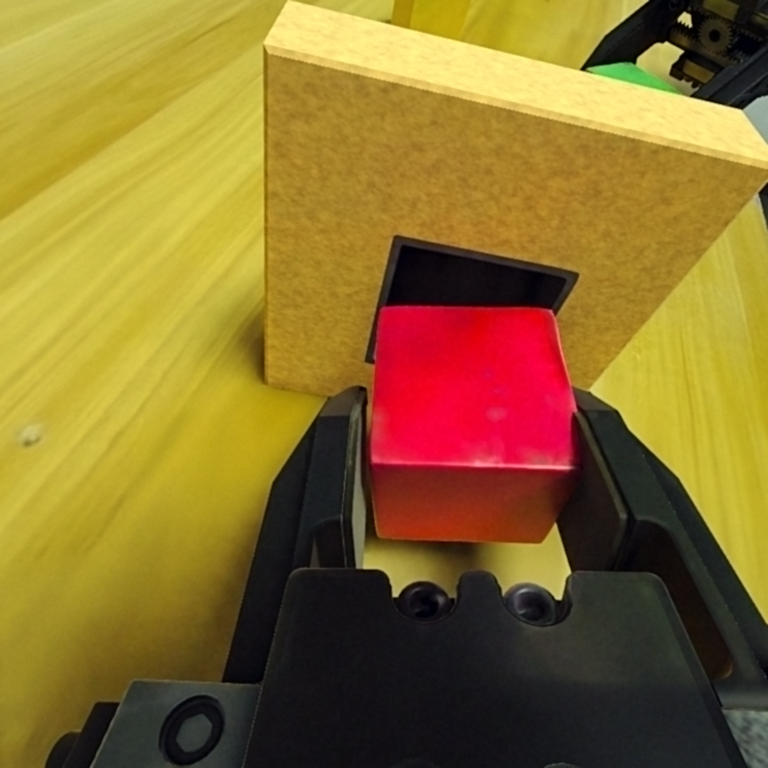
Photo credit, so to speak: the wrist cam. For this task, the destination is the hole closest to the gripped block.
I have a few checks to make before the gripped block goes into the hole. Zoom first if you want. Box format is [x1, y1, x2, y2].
[240, 160, 680, 600]
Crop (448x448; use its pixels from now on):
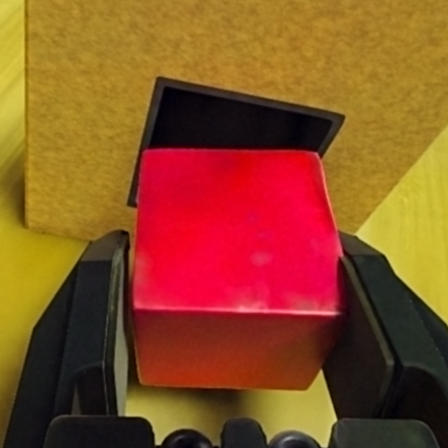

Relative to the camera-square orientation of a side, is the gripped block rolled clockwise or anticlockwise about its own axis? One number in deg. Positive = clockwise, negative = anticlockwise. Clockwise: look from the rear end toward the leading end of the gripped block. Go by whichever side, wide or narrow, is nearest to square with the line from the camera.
7

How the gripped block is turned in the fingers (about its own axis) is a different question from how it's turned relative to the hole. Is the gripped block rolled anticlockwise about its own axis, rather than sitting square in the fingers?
No

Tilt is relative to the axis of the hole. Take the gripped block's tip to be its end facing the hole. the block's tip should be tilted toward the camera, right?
no

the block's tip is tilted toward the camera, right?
yes

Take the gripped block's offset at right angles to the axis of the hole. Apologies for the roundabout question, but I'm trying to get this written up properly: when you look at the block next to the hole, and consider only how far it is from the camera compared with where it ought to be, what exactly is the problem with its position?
It's too far from the camera

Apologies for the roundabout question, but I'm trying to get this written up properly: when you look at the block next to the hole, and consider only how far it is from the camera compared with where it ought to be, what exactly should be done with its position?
Move it closer to the camera

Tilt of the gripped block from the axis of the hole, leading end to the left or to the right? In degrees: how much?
Left, 1 degree

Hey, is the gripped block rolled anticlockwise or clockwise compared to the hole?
Anticlockwise

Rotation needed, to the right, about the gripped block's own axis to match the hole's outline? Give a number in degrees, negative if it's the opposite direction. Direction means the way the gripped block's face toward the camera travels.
12

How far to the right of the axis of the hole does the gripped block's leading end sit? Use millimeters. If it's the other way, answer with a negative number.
-0.7

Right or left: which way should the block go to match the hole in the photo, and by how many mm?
Right, 0.7 mm

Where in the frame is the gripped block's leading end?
[223, 205]

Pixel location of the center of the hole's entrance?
[224, 166]

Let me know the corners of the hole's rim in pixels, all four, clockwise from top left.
[164, 85], [337, 120], [270, 227], [134, 203]

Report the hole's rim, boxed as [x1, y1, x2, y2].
[134, 85, 337, 227]

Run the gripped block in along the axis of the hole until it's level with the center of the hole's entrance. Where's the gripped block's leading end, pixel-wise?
[222, 176]

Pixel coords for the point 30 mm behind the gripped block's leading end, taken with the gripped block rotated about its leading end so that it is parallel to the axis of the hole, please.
[224, 312]

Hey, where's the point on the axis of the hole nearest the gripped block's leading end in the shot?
[225, 195]
